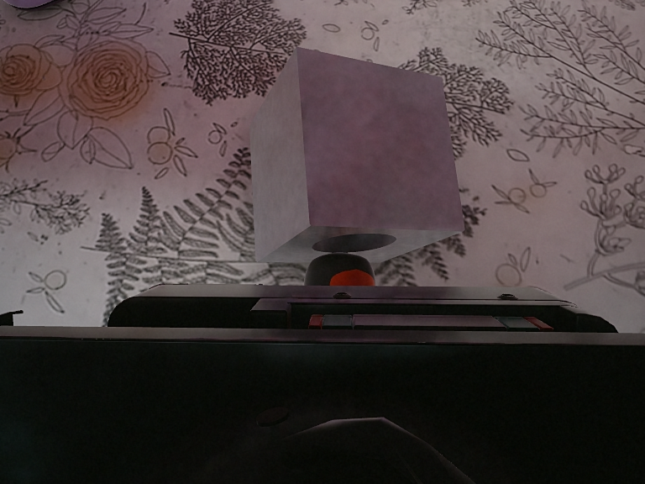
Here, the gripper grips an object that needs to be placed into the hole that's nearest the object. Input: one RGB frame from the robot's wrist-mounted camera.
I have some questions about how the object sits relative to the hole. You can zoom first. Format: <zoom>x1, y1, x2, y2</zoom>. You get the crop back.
<zoom>240, 140, 440, 340</zoom>
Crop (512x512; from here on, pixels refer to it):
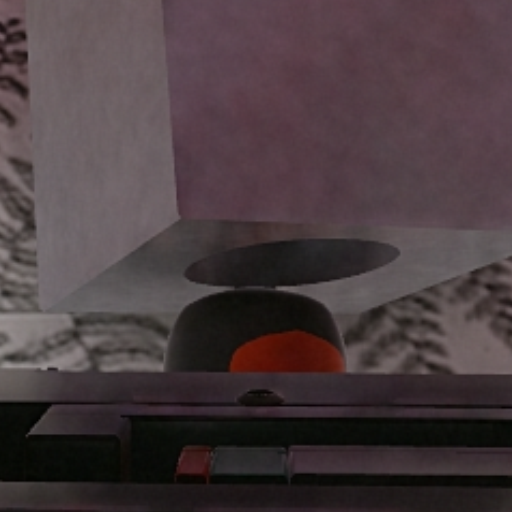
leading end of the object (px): (253, 292)
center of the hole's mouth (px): (291, 265)
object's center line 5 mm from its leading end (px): (254, 331)
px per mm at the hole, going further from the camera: 1.7
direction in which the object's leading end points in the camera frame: [0.00, -0.97, 0.25]
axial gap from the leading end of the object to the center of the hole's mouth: 0.2 cm
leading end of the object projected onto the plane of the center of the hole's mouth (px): (251, 272)
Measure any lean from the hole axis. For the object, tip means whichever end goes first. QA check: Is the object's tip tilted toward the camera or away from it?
The tip is tilted 2° away from the camera.
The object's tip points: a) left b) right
b
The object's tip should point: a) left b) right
a
